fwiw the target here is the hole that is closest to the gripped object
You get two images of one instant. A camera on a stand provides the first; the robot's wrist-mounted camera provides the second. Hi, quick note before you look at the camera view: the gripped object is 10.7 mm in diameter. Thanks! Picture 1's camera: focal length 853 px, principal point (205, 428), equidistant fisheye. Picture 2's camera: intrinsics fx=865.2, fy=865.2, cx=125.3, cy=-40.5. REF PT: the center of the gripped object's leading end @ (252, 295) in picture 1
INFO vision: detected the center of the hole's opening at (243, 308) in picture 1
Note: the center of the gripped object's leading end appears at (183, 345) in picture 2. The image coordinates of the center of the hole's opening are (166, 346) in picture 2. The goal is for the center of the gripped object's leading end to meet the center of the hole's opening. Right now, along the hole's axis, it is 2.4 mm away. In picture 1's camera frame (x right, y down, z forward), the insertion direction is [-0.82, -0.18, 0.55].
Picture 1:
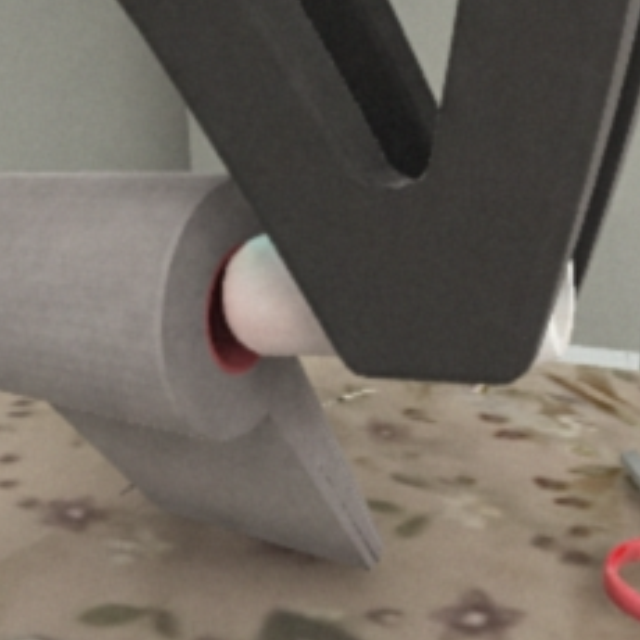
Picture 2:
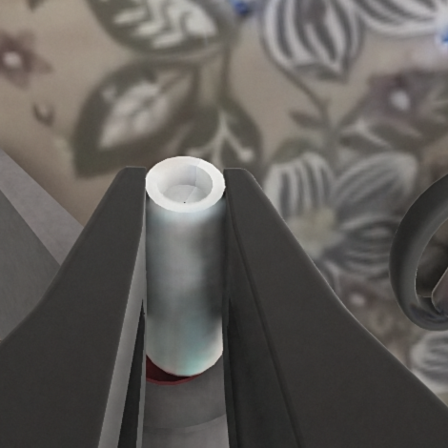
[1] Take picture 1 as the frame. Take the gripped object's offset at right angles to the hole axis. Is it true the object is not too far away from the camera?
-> Yes

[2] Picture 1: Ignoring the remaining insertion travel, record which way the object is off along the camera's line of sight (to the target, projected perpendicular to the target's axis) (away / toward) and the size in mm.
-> Toward, 3 mm

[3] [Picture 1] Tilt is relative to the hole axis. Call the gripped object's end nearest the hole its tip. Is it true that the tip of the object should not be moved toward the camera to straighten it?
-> No

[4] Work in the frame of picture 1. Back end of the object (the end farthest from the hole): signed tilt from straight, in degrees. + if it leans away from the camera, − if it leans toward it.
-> -2°

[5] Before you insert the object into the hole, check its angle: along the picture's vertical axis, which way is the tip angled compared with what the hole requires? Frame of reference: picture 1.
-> Down

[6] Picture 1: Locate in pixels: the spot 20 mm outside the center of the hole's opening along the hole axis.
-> (443, 336)

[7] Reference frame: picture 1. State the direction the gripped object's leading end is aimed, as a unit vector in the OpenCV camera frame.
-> [-0.80, -0.07, 0.59]

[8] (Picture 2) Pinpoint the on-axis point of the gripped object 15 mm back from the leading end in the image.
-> (183, 264)

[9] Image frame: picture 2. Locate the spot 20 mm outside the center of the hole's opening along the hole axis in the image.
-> (166, 225)

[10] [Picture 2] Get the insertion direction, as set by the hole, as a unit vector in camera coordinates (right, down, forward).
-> [0.02, 0.93, 0.37]

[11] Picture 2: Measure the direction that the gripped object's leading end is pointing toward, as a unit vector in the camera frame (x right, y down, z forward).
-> [0.02, 0.88, 0.48]

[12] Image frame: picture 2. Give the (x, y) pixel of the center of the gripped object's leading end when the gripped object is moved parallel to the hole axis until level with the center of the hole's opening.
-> (182, 358)

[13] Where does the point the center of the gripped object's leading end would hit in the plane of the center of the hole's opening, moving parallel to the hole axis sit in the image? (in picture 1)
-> (230, 293)
